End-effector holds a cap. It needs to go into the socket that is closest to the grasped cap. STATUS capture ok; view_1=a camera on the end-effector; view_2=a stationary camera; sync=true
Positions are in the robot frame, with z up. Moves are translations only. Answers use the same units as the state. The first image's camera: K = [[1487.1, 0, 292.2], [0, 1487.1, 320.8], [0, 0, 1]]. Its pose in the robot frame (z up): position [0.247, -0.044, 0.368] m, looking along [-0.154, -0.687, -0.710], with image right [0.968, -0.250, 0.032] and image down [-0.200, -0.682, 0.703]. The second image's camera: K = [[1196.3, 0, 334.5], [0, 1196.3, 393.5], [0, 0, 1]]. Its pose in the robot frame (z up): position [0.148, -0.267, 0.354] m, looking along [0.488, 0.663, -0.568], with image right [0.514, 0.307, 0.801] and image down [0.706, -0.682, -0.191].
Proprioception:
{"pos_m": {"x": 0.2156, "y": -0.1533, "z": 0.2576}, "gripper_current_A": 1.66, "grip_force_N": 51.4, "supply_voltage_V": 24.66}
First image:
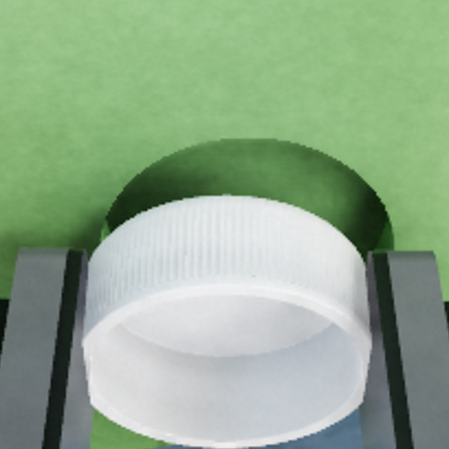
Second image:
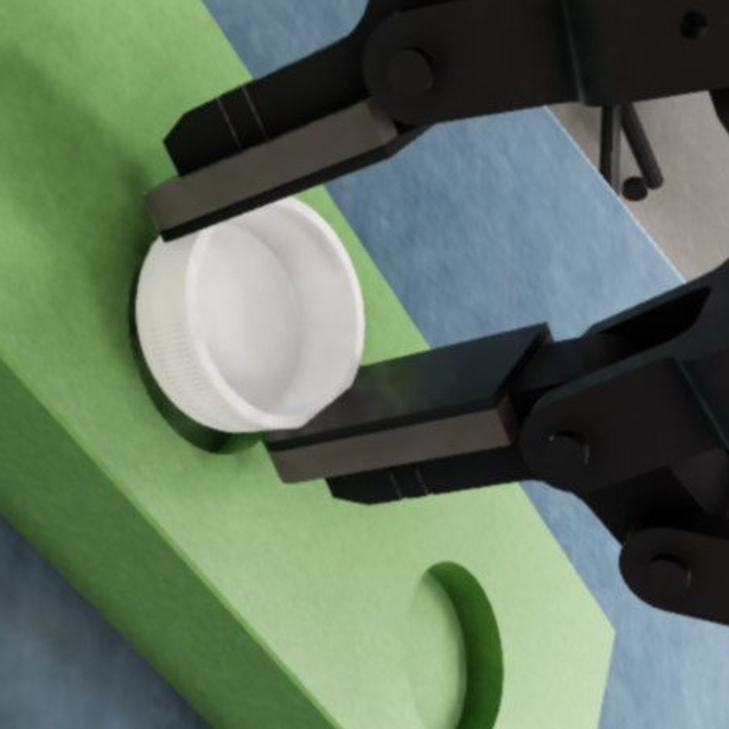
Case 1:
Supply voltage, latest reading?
24.66 V
